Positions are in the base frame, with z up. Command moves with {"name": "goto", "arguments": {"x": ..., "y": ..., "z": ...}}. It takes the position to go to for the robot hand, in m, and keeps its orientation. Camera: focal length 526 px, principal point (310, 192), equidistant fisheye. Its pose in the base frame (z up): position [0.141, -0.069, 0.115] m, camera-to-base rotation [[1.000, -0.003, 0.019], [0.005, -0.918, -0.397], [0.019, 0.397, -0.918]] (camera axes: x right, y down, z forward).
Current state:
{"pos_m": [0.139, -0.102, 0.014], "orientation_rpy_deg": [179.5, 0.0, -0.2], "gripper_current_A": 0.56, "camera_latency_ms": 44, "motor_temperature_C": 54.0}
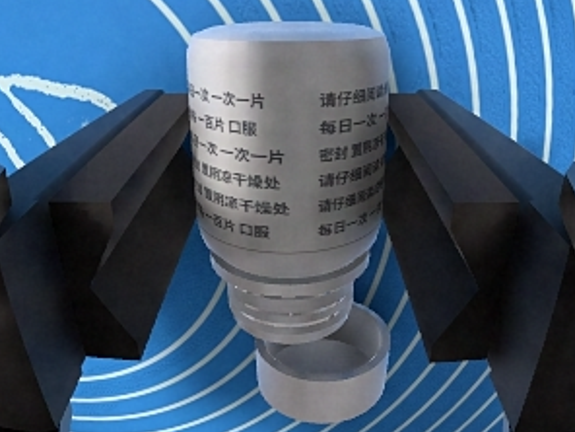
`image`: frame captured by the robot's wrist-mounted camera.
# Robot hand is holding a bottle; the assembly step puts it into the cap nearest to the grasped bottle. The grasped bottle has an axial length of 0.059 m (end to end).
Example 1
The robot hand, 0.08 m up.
{"name": "goto", "arguments": {"x": 0.139, "y": -0.102, "z": 0.094}}
